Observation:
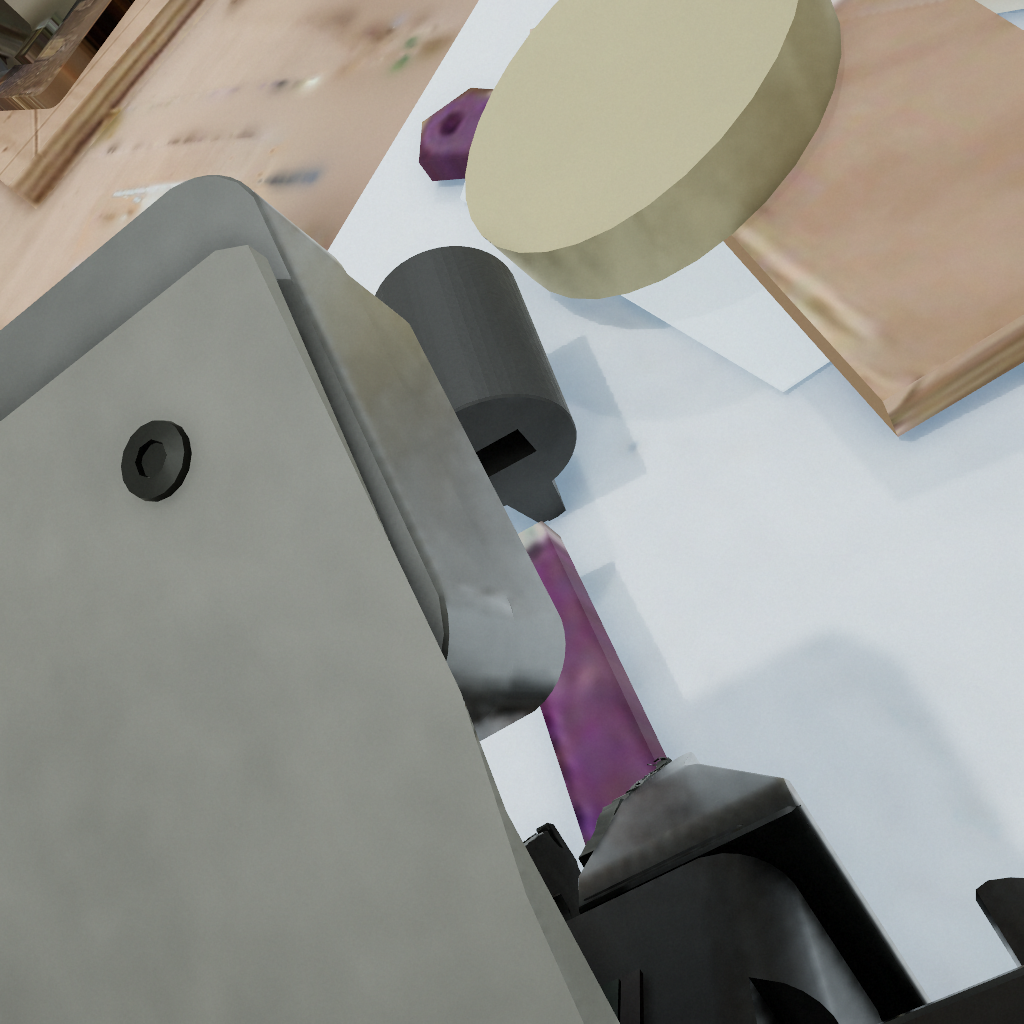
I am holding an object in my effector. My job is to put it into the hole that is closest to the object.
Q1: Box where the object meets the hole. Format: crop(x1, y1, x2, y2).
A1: crop(290, 350, 740, 800)
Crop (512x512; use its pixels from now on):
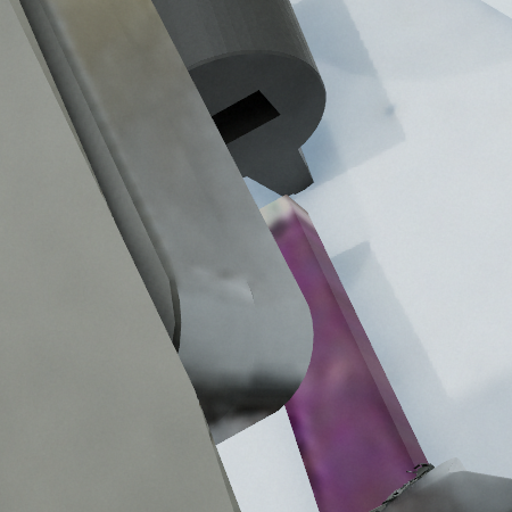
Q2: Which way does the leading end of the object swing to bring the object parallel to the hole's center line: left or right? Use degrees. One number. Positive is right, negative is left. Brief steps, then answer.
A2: Leading end at [266, 217]
50 mm back along its center line: [361, 456]
If it were straight, that would be at [346, 462]
The difference has a component of 15.9 px right
At about 6.07 px/mm, that's 15.9 / 6.07 = 2.6 mm
Its back end leans asin(2.6 / 50) = 3° that way, so its leading end points left
=> 3
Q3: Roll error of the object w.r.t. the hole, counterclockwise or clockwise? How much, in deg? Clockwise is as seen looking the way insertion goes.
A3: Counterclockwise, 3 degrees
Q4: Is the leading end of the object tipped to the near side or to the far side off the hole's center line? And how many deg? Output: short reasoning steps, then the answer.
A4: If it were straight, the object would be seen about 58° from end-on
It's seen about 57° from end-on
Its back end leans 58 - 57 = 1° to the near side, so its leading end points to the far side
=> Far side, 1 degree
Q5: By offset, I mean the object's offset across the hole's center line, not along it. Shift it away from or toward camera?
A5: Toward
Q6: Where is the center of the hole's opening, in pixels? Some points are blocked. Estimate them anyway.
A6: [232, 123]
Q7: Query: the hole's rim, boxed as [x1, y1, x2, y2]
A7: [183, 89, 280, 154]
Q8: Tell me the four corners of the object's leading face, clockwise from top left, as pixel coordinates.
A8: [226, 227], [285, 190], [306, 208], [248, 243]
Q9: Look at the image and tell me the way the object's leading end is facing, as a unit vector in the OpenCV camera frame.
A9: [-0.30, -0.76, 0.57]
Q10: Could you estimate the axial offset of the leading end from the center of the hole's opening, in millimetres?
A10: 17.6 mm
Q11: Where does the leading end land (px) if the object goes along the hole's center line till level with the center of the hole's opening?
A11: [243, 148]
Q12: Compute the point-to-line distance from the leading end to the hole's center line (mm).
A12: 9.3 mm
